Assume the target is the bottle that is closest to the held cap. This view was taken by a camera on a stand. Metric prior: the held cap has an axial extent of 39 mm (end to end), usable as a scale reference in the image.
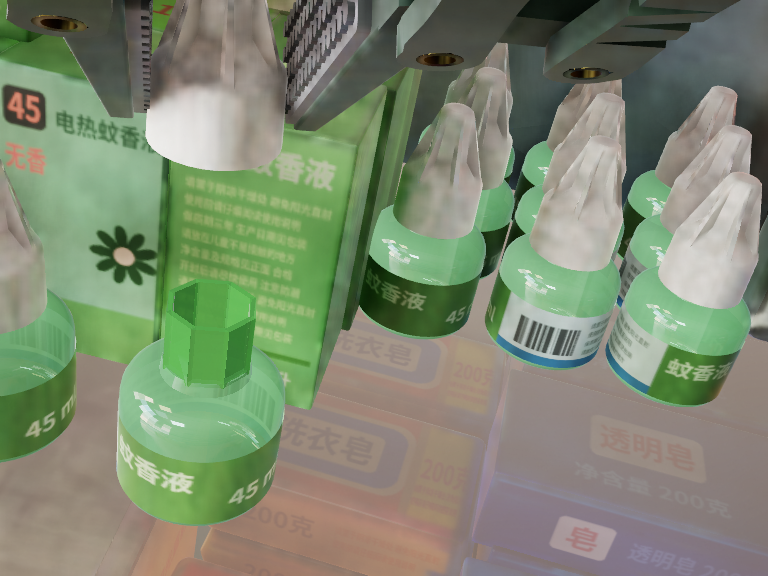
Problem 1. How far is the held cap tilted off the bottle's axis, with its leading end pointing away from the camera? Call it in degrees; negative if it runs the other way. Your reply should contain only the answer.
+1
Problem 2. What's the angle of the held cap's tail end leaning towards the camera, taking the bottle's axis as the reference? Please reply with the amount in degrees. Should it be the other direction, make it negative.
+1
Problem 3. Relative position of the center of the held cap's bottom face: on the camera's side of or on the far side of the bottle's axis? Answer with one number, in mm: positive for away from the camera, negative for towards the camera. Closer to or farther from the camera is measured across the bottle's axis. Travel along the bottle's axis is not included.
-2.4
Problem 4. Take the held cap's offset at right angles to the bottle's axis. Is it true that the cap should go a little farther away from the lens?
Yes
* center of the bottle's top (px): (212, 304)
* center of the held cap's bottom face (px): (214, 139)
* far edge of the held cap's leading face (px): (217, 111)
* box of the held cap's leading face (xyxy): [145, 111, 281, 172]
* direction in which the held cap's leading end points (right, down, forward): [-0.17, 0.81, 0.56]
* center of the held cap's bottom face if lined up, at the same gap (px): (227, 136)
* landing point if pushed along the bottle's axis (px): (200, 309)
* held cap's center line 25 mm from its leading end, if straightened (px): (225, 18)
